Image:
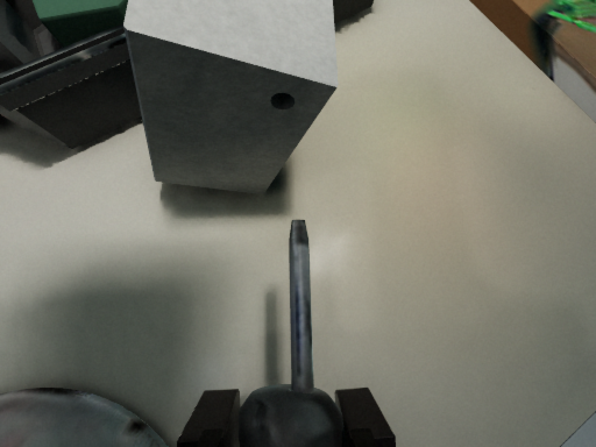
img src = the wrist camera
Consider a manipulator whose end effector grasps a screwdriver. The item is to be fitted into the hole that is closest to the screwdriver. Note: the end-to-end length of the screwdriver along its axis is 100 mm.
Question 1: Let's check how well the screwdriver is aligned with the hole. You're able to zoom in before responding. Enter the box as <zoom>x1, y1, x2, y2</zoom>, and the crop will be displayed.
<zoom>120, 30, 470, 380</zoom>
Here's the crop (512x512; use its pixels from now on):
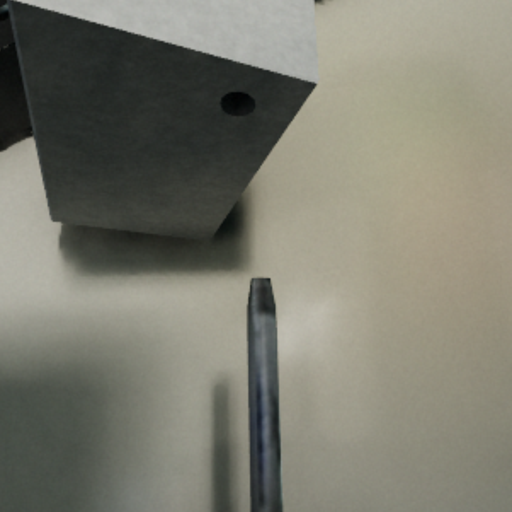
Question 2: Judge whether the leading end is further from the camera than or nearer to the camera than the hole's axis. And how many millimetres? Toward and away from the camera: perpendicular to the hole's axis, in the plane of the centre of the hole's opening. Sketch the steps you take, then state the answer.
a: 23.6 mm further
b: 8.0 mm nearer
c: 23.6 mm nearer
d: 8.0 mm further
Leading end at (260, 278), hole at (237, 104)
Gap along the axis ≈ 29.8 mm
Pushed straight in, it lands at (258, 132)
Its miss has a component of 27.8 px further from the camera
Scale that way ≈ 3.48 px/mm
Offset = 27.8 / 3.48 = 8.0 mm
Answer: d
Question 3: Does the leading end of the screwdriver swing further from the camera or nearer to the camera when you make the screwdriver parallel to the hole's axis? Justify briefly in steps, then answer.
If it were straight, the screwdriver would be seen about 73° from end-on
It's seen about 76° from end-on
Its tail end leans 76 - 73 = 3° further from the camera, so its leading end points nearer to the camera
Answer: Further
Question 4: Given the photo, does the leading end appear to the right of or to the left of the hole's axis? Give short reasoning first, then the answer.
Leading end at (260, 278), hole at (237, 104)
Gap along the axis ≈ 29.8 mm
Pushed straight in, it lands at (258, 132)
Its miss has a component of 20.3 px to the right
Scale that way ≈ 5.35 px/mm
Offset = 20.3 / 5.35 = 3.8 mm
Answer: Right
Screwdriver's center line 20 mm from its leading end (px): (262, 396)
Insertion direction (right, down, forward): [-0.02, -0.96, 0.28]
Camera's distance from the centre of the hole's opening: 8.3 cm
